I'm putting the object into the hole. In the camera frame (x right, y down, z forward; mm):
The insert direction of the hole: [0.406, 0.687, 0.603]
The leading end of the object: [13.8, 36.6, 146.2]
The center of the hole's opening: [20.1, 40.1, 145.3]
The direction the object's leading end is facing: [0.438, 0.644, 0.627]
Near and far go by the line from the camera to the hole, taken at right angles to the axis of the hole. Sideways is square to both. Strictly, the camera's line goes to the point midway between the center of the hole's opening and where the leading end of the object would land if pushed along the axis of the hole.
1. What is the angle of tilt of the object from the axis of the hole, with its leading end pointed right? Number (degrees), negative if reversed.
3
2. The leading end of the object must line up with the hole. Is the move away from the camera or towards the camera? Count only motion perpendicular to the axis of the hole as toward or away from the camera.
Towards
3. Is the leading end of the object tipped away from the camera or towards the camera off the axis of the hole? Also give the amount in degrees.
2° away
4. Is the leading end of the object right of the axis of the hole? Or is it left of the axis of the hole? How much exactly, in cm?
0.3 cm left
